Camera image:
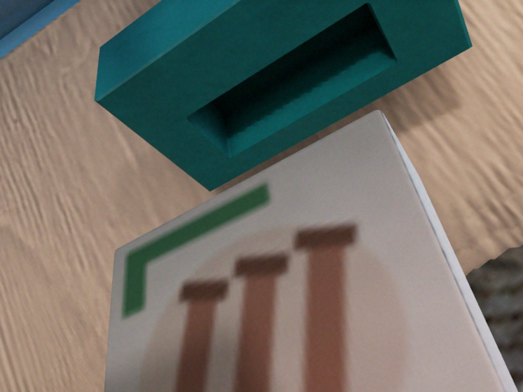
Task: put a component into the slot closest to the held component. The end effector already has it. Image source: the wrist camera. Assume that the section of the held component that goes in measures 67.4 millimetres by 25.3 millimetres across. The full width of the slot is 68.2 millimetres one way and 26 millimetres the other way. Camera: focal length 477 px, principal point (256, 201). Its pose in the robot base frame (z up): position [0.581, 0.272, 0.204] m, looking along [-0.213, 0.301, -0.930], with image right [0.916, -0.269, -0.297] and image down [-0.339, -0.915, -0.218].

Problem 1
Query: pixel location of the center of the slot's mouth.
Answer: (289, 90)
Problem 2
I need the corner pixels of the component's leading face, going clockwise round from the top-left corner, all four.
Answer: (112, 249), (379, 105), (419, 174), (181, 286)
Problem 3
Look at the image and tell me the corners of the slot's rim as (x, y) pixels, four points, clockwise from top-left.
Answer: (185, 117), (368, 1), (398, 61), (229, 158)
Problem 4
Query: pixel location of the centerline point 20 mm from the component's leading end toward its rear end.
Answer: (275, 291)
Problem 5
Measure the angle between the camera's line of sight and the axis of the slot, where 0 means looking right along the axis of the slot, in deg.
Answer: 40
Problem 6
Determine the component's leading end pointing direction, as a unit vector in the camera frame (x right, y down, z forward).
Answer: [-0.14, -0.77, 0.62]
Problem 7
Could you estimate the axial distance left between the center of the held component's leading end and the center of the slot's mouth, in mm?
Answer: 60.4
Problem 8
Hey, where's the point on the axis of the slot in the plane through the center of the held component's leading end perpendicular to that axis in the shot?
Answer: (334, 239)
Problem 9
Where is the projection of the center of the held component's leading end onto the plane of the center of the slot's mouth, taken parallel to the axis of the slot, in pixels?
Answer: (232, 56)
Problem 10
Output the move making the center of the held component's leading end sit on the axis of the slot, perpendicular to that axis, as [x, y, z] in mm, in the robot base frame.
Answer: [11.8, -7.6, -19.4]
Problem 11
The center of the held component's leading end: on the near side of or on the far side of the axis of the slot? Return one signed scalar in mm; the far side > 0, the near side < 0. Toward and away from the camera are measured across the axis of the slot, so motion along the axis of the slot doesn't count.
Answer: -18.4
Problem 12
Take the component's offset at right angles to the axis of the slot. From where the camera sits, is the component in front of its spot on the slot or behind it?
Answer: in front
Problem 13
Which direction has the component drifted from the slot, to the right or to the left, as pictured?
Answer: It has drifted to the left.
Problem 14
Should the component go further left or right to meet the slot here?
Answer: right
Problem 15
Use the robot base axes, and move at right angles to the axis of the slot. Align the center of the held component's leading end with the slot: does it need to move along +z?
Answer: no
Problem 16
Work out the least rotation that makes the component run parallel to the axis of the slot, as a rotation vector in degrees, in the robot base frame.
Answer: [0, 0, 0]
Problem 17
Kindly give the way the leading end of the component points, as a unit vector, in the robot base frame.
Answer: [0.01, 0.93, -0.37]
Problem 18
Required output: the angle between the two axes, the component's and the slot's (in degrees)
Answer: 0
